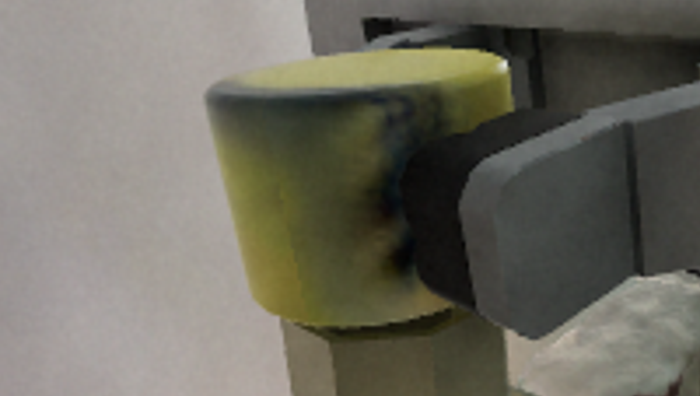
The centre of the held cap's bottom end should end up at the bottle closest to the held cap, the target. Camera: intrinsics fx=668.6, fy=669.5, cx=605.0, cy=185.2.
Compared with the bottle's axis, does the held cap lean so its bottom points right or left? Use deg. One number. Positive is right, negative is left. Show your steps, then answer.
Bottom at (396, 261)
20 mm back along its center line: (370, 109)
If it were straight, that would be at (380, 107)
The difference has a component of 10.3 px left
At about 8.8 px/mm, that's 10.3 / 8.8 = 1.2 mm
Its top leans asin(1.2 / 20) = 3° that way, so its bottom points right
=> 3
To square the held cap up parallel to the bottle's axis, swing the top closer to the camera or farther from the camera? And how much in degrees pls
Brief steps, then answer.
If it were straight, the held cap would be seen about 69° from end-on
It's seen about 66° from end-on
Its top leans 69 - 66 = 3° closer to the camera, so its bottom points farther from the camera
=> farther, 3 degrees
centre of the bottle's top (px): (399, 289)
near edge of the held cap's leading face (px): (403, 326)
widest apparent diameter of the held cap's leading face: 280 px
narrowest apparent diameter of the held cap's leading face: 109 px
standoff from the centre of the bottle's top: 3.8 mm
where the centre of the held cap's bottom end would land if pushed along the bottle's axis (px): (399, 288)
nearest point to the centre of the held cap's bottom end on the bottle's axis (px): (396, 262)
